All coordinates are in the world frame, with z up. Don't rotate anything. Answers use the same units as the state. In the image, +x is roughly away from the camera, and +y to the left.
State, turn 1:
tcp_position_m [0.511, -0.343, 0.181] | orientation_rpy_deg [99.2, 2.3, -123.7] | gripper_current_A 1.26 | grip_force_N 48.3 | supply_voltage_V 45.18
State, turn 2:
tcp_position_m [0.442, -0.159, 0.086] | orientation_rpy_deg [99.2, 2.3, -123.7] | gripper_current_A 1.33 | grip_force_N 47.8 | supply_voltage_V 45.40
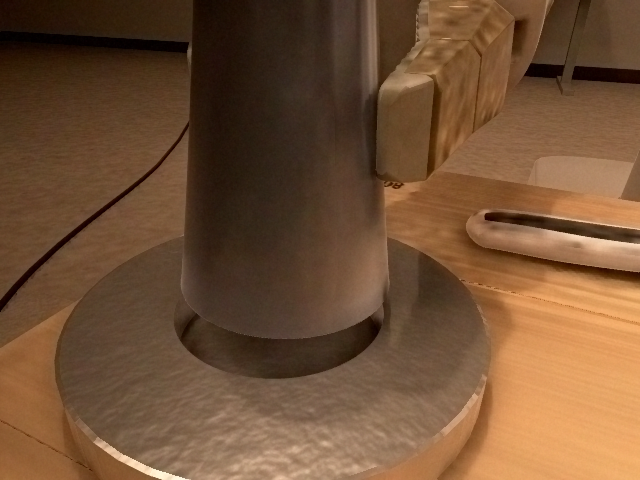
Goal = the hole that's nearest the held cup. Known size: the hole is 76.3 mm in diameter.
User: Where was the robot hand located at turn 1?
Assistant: [0.511, -0.343, 0.181]
